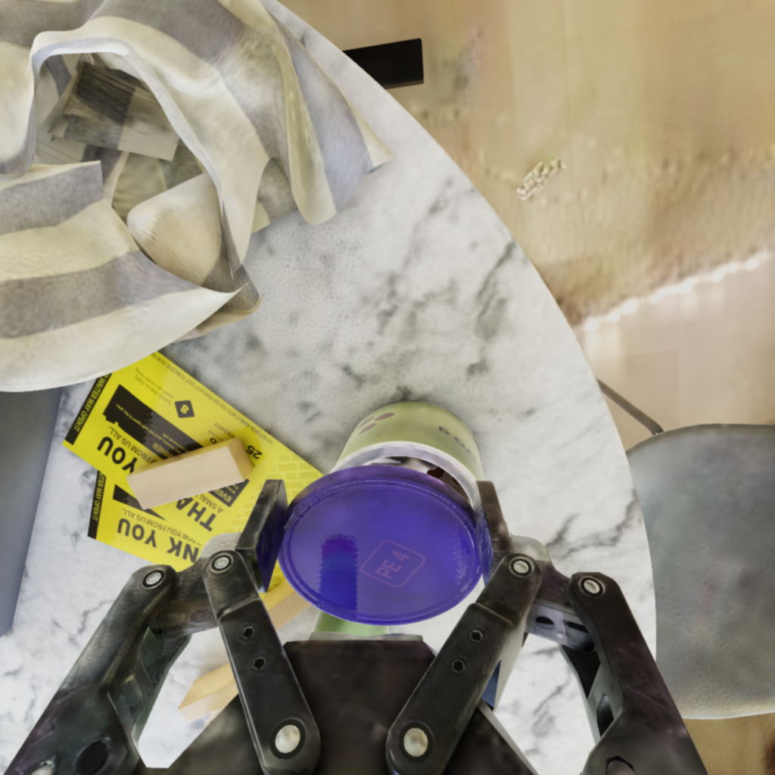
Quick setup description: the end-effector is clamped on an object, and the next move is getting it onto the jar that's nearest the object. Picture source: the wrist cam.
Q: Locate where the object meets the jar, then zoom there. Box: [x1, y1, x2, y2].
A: [220, 360, 550, 690]
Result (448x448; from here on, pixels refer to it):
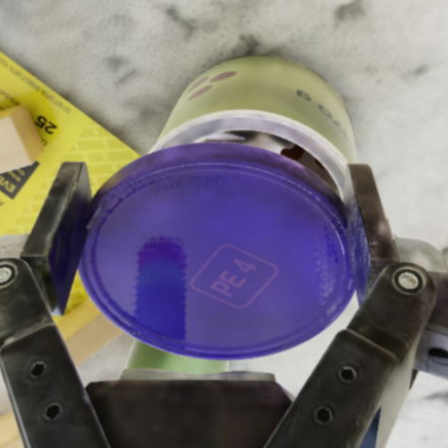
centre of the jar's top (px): [245, 225]
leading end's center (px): [218, 252]
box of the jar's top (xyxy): [129, 113, 369, 324]
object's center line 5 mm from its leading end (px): [217, 264]
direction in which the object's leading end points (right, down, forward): [0.04, -0.46, 0.89]
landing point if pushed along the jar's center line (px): [227, 210]
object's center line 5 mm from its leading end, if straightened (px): [215, 262]
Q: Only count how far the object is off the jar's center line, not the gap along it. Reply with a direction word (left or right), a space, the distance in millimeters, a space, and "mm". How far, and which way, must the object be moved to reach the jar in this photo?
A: right 7 mm
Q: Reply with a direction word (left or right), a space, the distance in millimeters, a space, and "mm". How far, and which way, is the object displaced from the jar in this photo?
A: left 7 mm
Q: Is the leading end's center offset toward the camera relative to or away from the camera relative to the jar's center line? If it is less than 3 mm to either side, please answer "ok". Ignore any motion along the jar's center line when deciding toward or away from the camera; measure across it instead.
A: toward
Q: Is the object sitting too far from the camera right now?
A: No
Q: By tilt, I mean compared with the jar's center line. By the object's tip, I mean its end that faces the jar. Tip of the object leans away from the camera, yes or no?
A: No
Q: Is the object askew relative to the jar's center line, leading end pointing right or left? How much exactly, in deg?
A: 7° left
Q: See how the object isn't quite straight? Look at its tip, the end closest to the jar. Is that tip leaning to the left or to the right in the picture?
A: Left
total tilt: 12°
